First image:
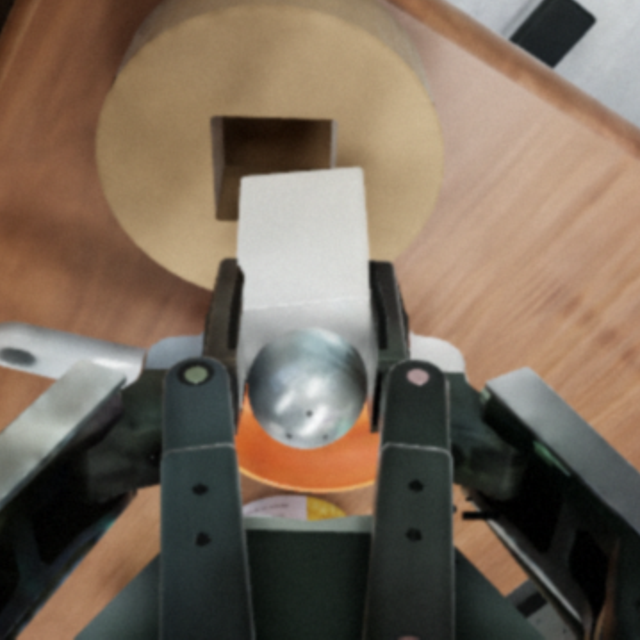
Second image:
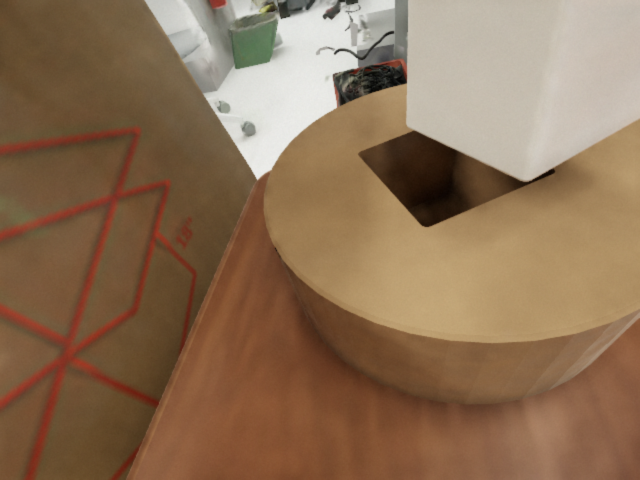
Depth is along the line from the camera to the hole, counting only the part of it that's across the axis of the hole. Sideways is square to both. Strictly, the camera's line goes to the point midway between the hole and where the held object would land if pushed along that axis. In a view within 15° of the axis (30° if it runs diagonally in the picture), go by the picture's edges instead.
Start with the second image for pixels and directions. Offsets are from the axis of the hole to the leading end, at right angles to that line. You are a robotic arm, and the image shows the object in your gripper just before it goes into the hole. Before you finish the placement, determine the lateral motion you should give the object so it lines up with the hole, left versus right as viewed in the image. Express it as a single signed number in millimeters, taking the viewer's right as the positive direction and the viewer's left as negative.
-14 mm

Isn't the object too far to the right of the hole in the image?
Yes

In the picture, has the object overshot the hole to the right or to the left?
It has overshot to the right.

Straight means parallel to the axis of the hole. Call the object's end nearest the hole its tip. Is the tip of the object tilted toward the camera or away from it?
toward

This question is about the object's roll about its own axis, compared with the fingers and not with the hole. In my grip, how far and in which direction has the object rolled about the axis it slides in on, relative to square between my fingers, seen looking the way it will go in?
8° counterclockwise

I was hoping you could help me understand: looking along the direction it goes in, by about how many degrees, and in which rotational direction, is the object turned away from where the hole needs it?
7° counterclockwise

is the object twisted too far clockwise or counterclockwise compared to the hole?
counterclockwise

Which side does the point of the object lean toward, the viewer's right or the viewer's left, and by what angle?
The viewer's right, 3°
